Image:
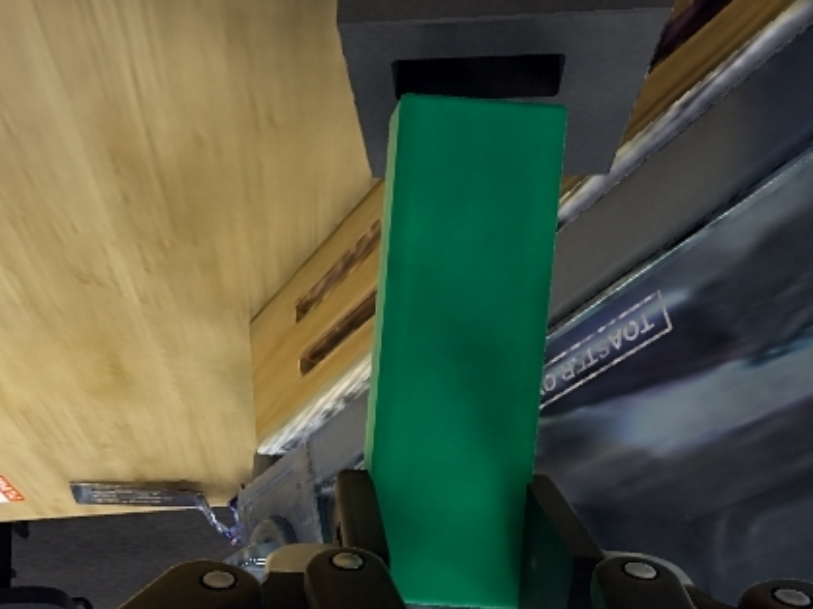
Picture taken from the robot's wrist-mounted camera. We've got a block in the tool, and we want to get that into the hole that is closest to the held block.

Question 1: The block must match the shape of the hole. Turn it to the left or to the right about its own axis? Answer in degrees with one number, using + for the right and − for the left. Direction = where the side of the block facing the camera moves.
-13
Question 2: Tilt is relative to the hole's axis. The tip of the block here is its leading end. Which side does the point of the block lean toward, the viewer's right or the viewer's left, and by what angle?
The viewer's right, 2°
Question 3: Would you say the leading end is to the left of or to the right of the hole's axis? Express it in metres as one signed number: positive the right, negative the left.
0.0004
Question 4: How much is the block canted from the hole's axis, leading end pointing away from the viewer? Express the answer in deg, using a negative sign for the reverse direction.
-10
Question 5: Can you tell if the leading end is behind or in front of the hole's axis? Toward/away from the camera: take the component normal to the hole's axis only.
in front
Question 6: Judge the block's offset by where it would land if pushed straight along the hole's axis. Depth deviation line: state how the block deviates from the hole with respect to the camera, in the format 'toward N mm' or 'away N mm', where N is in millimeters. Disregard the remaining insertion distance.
toward 3.8 mm
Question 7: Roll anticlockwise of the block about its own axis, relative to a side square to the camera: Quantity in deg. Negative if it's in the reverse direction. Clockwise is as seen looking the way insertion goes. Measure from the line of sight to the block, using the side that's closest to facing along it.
-12
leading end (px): [476, 109]
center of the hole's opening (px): [476, 78]
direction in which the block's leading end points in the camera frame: [0.07, -0.99, -0.09]
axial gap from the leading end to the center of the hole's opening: 0.0078 m
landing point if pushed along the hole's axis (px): [478, 68]
